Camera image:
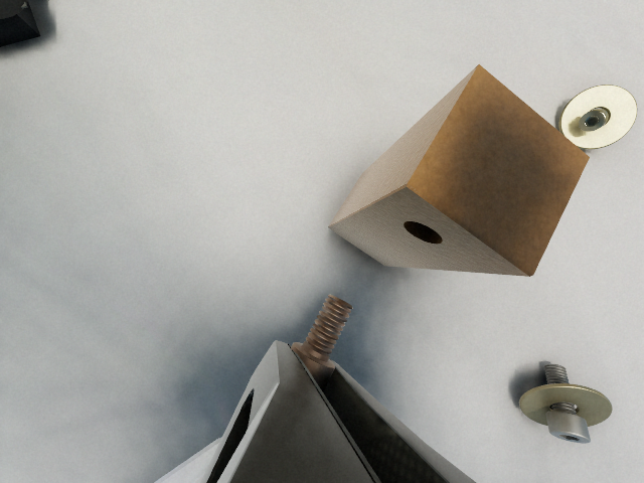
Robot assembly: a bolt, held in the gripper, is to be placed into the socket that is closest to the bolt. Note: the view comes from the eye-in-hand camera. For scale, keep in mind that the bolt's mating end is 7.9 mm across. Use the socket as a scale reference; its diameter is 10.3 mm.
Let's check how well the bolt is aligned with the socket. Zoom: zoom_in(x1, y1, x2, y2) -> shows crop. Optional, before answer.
zoom_in(200, 130, 480, 410)
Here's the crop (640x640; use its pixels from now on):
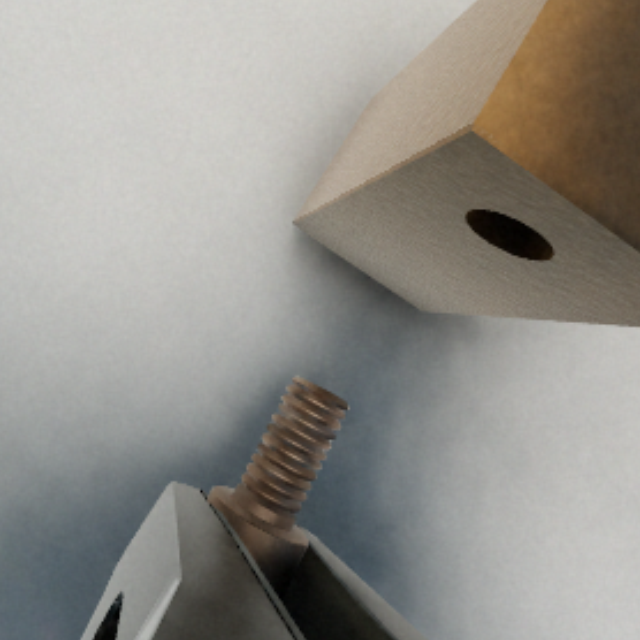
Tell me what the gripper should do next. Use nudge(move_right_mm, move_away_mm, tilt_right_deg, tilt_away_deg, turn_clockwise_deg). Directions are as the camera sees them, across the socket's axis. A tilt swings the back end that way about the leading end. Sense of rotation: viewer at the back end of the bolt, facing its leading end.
nudge(9.4, -7.4, -5, 0, 0)
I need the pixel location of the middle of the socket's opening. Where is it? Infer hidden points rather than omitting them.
[508, 235]
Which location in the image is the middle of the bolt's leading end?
[322, 388]
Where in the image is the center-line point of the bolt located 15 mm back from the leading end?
[265, 504]
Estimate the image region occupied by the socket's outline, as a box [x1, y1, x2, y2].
[465, 209, 554, 261]
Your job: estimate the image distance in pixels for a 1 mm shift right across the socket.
9.3
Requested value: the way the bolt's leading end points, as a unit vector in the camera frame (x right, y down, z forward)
[0.46, -0.87, 0.17]
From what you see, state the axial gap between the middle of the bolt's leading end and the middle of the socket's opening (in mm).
25
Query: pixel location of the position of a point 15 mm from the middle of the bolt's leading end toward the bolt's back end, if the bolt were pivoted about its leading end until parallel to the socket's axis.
[256, 499]
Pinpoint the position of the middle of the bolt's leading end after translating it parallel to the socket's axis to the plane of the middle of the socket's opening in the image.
[425, 216]
